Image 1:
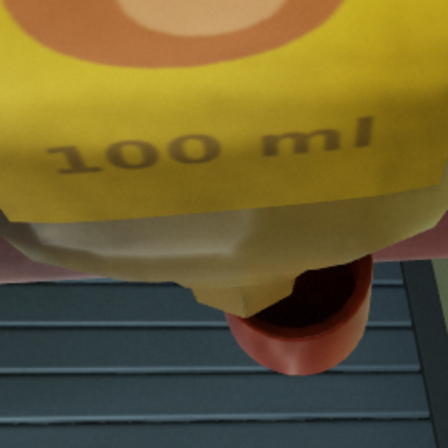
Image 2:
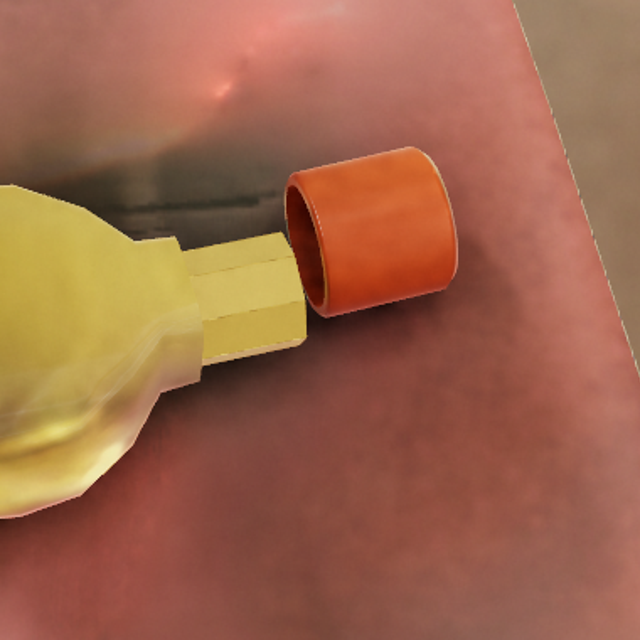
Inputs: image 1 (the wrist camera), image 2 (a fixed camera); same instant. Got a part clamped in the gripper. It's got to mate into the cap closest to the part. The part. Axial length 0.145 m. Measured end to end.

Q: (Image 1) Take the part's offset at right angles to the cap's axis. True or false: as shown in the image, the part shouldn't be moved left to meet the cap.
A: True
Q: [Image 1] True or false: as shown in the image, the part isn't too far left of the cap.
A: False
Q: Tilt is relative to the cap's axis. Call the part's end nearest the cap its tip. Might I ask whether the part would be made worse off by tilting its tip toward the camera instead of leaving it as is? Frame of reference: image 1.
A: No
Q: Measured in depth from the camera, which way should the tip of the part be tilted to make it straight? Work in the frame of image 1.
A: Toward the camera
